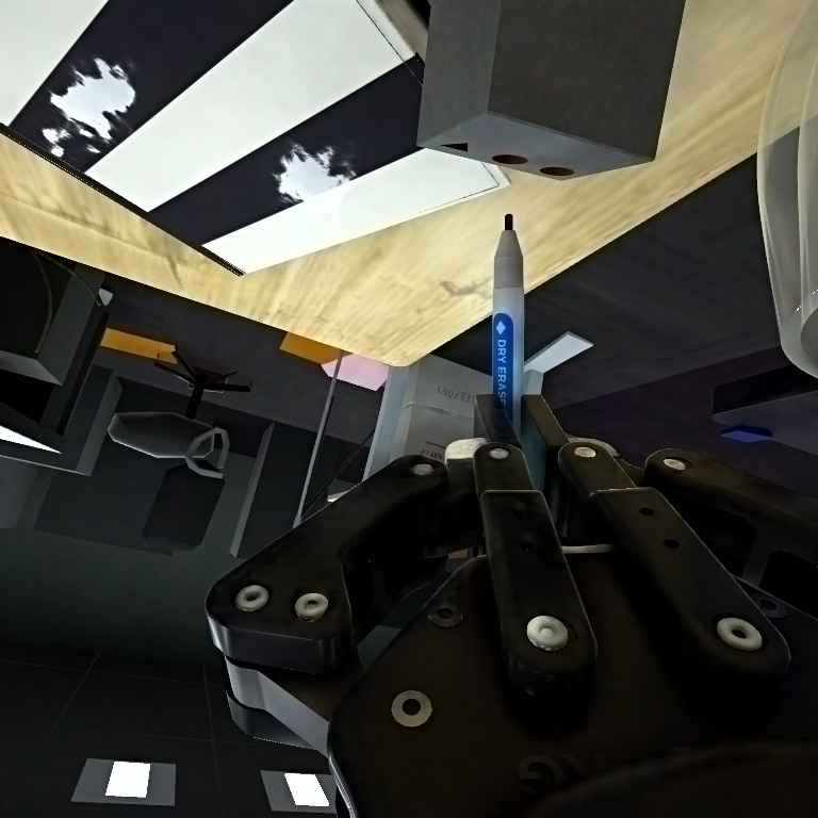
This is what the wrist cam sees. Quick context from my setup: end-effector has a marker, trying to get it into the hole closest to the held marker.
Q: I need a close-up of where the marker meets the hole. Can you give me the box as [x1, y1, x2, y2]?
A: [420, 110, 640, 330]
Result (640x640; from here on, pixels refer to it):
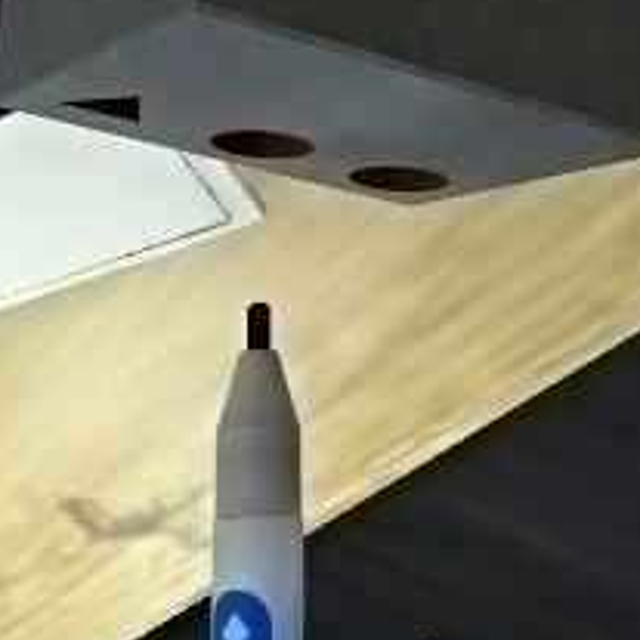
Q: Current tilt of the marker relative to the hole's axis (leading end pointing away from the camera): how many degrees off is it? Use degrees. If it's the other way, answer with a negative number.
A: +4
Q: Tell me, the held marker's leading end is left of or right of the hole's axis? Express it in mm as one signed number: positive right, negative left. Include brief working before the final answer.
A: Leading end at [259, 302], hole at [262, 145]
Gap along the axis ≈ 15.6 mm
Pushed straight in, it lands at [282, 140]
Its miss has a component of 19.2 px right
Scale that way ≈ 9.91 px/mm
Offset = 19.2 / 9.91 = 1.9 mm
Answer: +1.9
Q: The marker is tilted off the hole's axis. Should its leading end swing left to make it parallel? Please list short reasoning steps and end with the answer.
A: Leading end at [259, 302]
30 mm back along its center line: [258, 597]
If it were straight, that would be at [217, 595]
The difference has a component of 40.3 px right
At about 9.5 px/mm, that's 40.3 / 9.5 = 4.2 mm
Its tail end leans asin(4.2 / 30) = 8° that way, so its leading end points left
Answer: no
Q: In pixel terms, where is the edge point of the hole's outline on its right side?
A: [314, 149]
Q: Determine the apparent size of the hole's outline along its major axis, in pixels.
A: 104 px
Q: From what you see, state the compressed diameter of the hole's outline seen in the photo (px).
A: 27 px
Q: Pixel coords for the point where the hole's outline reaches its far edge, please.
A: [260, 158]
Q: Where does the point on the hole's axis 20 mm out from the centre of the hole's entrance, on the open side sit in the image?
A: [233, 347]
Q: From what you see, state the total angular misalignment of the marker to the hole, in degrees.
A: 9 deg
